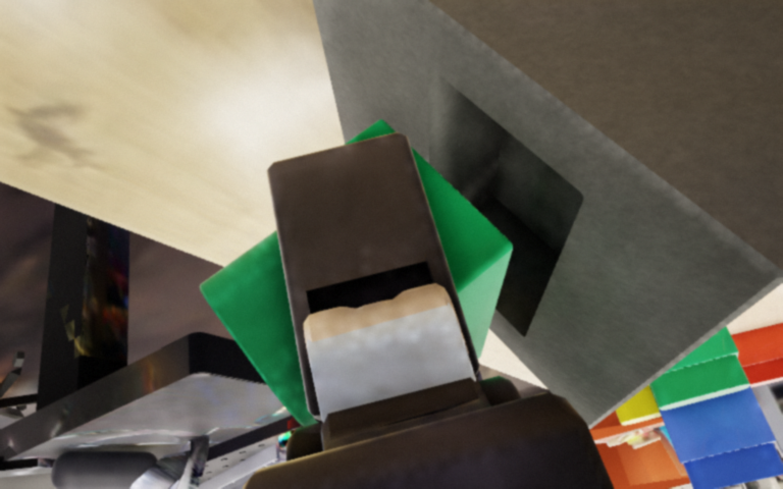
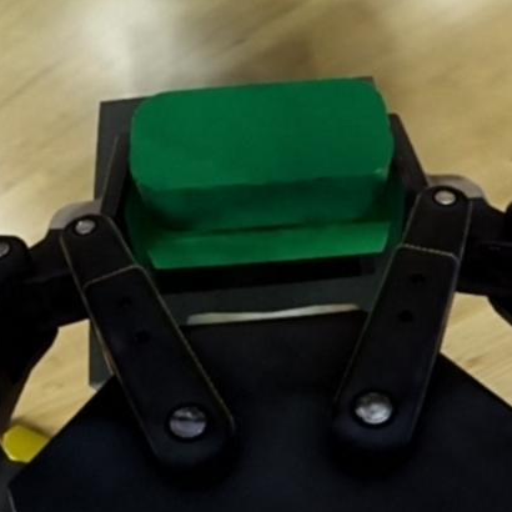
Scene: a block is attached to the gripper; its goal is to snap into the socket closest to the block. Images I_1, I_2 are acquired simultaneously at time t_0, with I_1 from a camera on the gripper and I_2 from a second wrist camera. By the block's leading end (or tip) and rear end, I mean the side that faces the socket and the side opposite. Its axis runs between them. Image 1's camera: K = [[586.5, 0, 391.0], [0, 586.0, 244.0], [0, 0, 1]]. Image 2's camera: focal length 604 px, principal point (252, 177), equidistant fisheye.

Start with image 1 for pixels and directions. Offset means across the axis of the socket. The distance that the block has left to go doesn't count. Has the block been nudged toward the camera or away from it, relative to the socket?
Toward it
